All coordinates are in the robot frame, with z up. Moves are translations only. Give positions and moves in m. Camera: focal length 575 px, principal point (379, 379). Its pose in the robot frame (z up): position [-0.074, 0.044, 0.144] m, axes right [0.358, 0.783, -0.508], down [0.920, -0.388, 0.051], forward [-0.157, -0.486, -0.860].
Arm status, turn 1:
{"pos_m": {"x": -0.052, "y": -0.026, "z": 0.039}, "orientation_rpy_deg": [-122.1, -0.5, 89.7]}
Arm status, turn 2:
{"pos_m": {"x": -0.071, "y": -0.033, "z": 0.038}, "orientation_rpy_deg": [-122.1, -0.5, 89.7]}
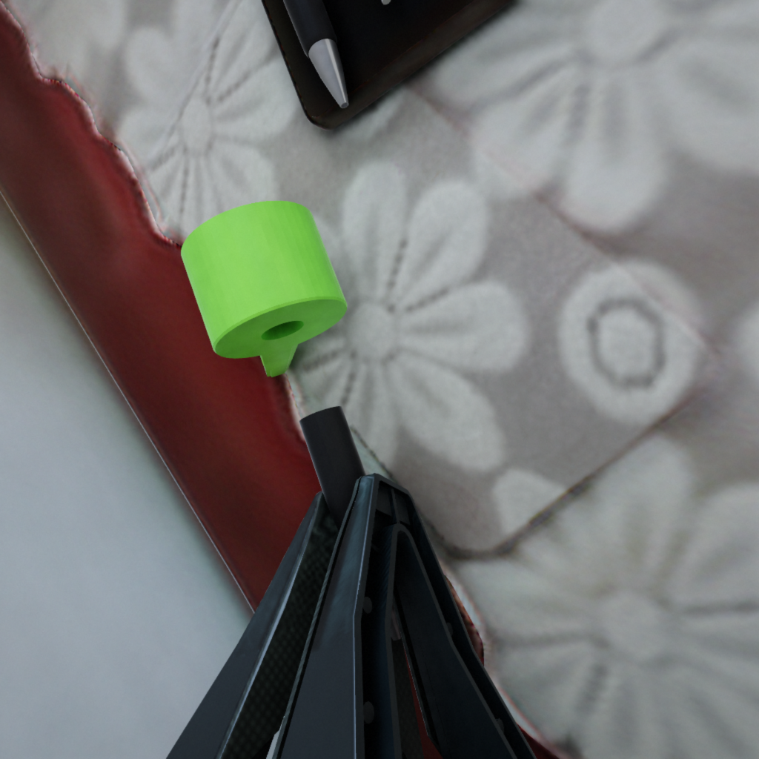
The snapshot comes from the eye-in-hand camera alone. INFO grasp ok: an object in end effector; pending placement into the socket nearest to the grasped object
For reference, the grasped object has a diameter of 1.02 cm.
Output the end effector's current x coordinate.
-0.071 m
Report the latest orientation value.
[-122.1, -0.5, 89.7]
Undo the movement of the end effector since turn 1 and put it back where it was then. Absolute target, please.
{"x": -0.052, "y": -0.026, "z": 0.039}
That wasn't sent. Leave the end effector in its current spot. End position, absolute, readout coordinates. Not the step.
{"x": -0.071, "y": -0.033, "z": 0.038}
